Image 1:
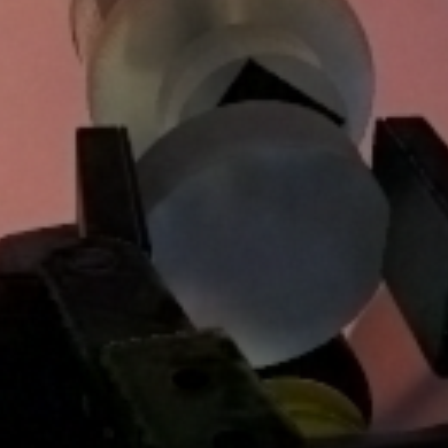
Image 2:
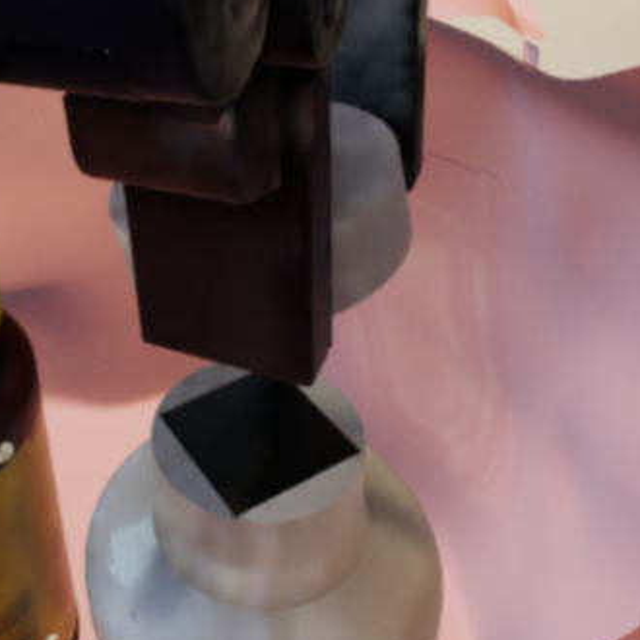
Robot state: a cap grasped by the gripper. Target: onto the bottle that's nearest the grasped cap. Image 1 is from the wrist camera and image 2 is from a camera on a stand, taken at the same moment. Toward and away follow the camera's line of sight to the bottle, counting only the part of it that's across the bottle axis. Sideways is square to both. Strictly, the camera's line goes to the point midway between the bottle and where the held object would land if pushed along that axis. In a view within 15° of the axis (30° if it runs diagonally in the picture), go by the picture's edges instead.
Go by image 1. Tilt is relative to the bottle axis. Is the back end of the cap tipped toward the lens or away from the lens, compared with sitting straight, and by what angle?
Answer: Away from the lens, 11.1°

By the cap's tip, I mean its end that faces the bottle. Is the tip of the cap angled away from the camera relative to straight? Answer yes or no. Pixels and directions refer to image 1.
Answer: no

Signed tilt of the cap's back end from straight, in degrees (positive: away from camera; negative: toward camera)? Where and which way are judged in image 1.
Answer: +11.1°

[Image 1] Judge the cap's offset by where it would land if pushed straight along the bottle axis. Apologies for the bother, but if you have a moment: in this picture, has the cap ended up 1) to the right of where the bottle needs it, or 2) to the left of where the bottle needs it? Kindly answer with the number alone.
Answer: 2

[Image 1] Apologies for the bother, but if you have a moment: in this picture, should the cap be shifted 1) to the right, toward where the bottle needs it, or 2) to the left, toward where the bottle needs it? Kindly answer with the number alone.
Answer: 1

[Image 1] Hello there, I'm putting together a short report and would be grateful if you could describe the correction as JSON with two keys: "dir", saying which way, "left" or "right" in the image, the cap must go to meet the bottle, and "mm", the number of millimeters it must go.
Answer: {"dir": "right", "mm": 9}
